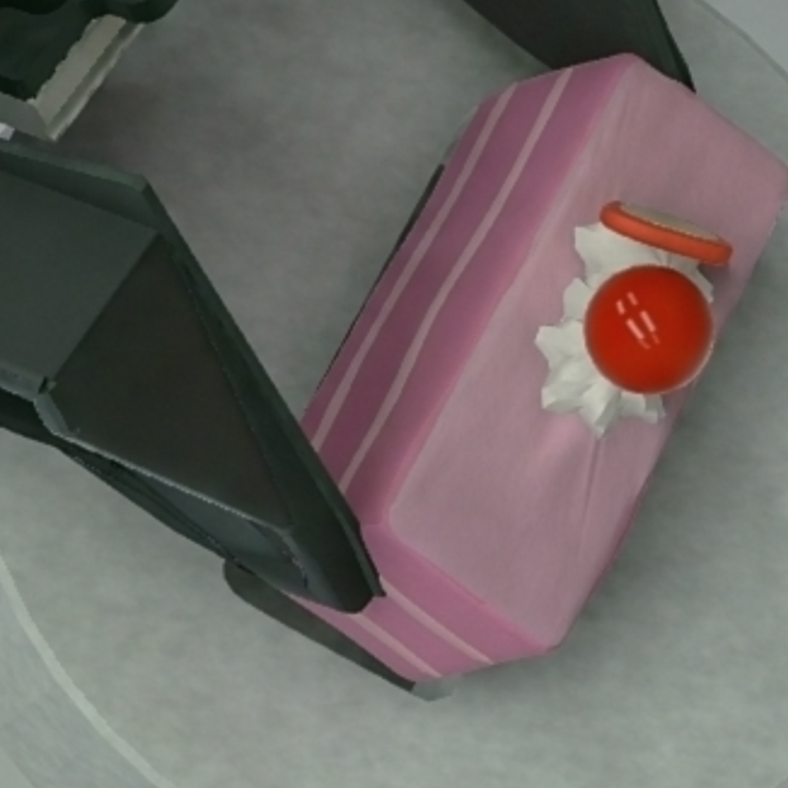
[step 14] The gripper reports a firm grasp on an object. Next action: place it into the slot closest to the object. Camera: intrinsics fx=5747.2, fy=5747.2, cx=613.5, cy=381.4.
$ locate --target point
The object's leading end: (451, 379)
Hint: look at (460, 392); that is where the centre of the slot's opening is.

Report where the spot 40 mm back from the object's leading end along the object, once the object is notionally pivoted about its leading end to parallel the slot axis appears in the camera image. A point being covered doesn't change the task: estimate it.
(564, 289)

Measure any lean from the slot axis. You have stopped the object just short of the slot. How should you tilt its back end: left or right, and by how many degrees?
Left, 11°

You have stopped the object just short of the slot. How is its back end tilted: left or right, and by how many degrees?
Right, 11°

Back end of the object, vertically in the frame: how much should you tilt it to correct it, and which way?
3°, up

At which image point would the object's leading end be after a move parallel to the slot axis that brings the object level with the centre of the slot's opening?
(441, 388)

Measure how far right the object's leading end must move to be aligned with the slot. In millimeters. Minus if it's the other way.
+2.4

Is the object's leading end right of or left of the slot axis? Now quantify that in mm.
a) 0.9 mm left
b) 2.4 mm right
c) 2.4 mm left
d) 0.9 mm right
c

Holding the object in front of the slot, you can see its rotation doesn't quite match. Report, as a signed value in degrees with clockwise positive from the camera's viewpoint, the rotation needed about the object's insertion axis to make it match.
-2 degrees

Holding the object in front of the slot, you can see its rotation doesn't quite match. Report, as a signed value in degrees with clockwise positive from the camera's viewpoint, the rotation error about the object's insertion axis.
+2 degrees

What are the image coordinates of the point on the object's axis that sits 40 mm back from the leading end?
(628, 318)

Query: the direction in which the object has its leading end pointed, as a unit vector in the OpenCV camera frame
[-0.50, 0.17, 0.85]
